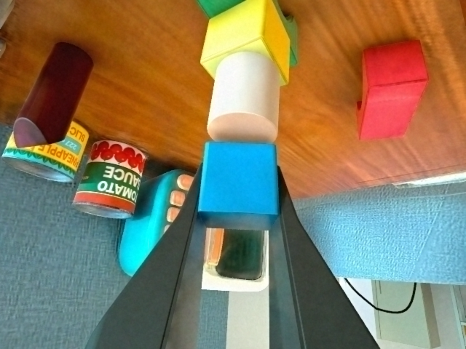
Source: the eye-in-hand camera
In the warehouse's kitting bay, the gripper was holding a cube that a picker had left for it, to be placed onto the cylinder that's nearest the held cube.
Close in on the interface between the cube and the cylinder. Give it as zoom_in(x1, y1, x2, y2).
zoom_in(150, 100, 320, 270)
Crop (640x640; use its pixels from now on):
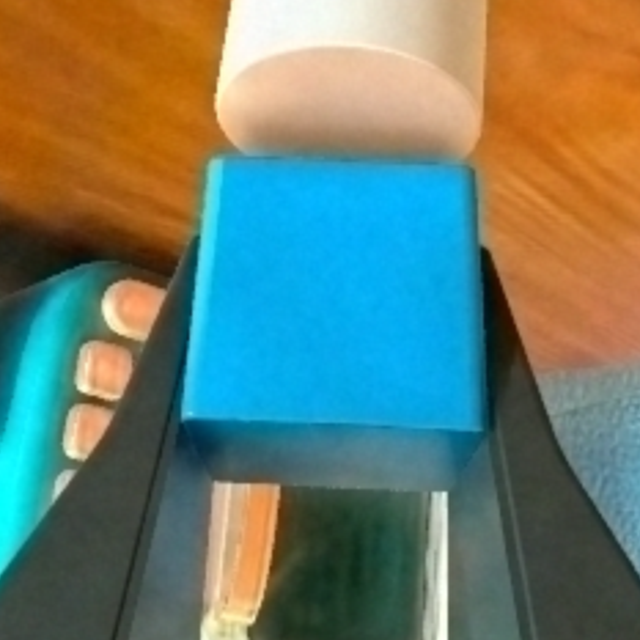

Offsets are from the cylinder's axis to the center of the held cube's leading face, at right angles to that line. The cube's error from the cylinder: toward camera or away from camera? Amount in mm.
Away from camera, 14.6 mm.

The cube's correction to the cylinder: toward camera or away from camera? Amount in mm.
Toward camera, 14.6 mm.

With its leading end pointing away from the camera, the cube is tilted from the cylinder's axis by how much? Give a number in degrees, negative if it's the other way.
0.8

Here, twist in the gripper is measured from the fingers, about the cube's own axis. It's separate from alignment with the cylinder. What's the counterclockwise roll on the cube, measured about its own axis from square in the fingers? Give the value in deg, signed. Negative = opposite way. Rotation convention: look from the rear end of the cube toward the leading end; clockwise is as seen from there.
-0.2

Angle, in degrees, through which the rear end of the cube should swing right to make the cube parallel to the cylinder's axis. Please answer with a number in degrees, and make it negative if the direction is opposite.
-3.3

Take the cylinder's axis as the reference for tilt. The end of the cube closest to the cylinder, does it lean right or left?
It leans left.

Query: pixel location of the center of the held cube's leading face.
x=339, y=220

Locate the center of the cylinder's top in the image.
x=347, y=126

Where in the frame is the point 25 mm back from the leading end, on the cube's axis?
x=331, y=423

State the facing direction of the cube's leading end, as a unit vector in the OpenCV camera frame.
[0.04, -0.91, 0.40]

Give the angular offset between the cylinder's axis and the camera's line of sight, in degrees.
58.3 degrees

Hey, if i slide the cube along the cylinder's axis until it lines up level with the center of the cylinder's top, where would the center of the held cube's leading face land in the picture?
x=342, y=191
